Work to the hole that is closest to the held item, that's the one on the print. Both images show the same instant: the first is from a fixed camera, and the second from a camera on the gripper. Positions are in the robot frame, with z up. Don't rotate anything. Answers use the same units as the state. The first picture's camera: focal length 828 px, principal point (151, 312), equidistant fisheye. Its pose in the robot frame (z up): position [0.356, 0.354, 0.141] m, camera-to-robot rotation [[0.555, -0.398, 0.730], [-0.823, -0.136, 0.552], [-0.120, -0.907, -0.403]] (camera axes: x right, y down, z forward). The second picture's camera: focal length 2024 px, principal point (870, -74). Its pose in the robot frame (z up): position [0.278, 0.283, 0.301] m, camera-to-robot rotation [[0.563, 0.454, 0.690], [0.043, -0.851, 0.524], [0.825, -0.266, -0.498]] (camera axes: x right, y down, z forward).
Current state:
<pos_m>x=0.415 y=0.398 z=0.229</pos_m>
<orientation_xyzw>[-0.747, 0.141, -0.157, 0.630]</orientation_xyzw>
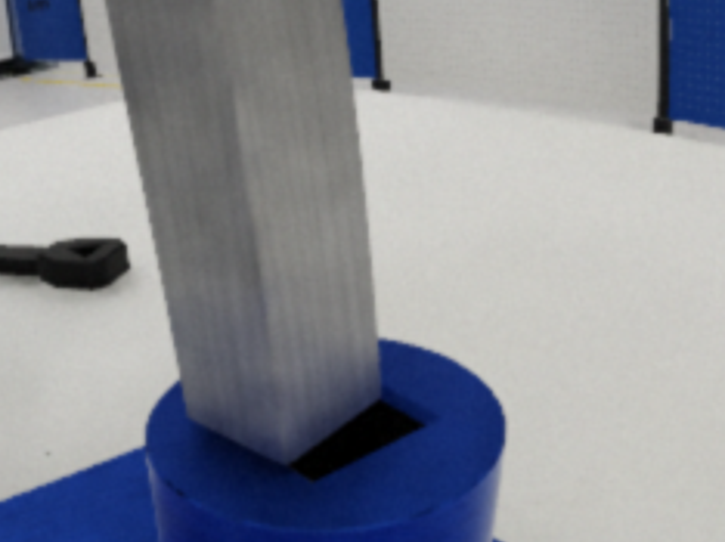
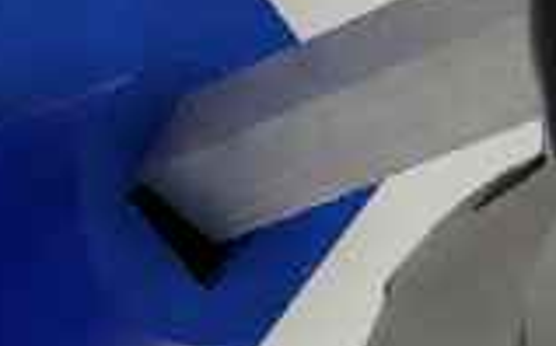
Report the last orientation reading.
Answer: [-0.747, 0.141, -0.157, 0.630]
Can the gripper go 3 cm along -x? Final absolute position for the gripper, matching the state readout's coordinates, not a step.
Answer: x=0.385 y=0.398 z=0.229
